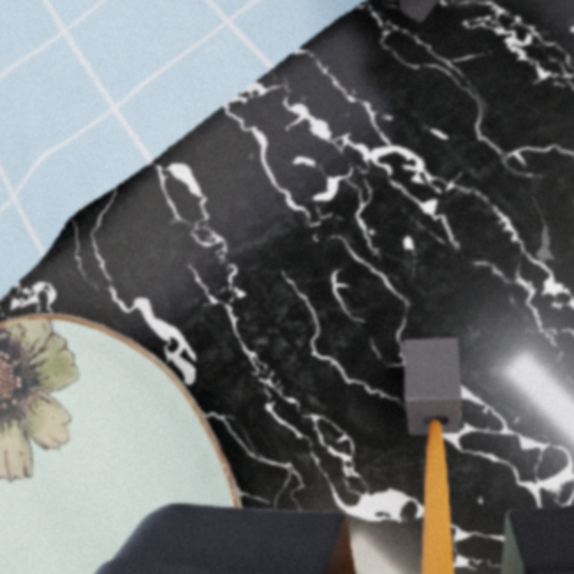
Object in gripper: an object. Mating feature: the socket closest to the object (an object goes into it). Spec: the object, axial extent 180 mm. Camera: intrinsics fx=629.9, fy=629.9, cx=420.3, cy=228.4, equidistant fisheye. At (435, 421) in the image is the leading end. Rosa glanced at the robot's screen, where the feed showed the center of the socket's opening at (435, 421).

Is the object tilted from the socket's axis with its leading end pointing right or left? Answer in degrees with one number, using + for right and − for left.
1
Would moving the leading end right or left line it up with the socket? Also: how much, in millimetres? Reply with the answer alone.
0 mm
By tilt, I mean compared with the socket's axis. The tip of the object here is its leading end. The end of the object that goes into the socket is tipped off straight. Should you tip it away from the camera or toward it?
toward
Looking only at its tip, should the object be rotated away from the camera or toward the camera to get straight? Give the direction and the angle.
Toward the camera, 24°
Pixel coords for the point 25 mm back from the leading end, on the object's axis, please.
(435, 470)
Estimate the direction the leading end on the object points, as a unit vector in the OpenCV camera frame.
[0.01, -0.42, 0.91]
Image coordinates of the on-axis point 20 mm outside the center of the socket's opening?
(437, 470)
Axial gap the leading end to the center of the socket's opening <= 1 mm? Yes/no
yes
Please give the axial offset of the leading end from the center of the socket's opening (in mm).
1
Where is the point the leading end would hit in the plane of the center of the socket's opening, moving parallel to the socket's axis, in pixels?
(434, 419)
